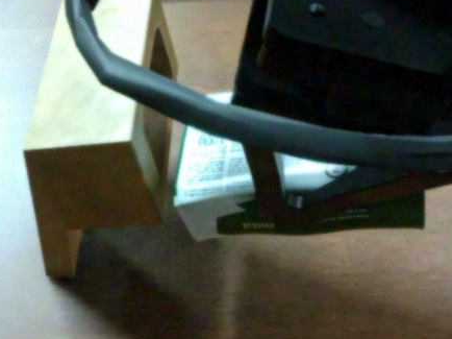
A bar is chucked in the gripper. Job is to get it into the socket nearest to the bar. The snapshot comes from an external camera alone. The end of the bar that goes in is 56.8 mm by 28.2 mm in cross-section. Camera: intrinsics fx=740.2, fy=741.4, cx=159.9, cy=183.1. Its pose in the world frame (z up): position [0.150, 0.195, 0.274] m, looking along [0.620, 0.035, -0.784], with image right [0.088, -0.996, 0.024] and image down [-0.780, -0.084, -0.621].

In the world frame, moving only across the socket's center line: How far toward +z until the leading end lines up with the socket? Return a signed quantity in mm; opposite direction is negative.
18
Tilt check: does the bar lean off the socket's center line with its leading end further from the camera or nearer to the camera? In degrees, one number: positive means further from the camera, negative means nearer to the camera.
8
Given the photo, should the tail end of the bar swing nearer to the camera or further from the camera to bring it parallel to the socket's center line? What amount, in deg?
further, 8°
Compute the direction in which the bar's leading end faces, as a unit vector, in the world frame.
[0.08, 0.93, -0.35]
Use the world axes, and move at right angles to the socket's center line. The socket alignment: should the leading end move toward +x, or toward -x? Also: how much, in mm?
+x, 19 mm
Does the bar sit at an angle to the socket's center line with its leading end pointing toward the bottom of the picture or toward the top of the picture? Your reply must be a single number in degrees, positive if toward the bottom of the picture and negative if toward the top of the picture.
1
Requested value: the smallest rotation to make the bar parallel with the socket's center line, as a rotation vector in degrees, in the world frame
[6, 1, 5]
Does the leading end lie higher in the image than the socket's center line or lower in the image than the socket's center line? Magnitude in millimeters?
lower, 27 mm
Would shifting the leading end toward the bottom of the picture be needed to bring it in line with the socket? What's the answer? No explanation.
no
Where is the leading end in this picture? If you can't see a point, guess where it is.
(191, 163)
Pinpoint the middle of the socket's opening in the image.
(158, 96)
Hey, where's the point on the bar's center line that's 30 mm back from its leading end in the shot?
(266, 157)
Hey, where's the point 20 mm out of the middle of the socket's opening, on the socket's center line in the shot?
(209, 91)
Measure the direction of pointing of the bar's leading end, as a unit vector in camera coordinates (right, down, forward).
[-0.93, 0.07, 0.36]
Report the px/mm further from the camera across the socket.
0.6
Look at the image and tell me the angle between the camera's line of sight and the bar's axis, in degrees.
71°
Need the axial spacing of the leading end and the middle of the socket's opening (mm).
10 mm
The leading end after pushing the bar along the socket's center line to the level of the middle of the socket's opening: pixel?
(165, 165)
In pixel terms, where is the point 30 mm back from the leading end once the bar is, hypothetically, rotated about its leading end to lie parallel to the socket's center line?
(268, 157)
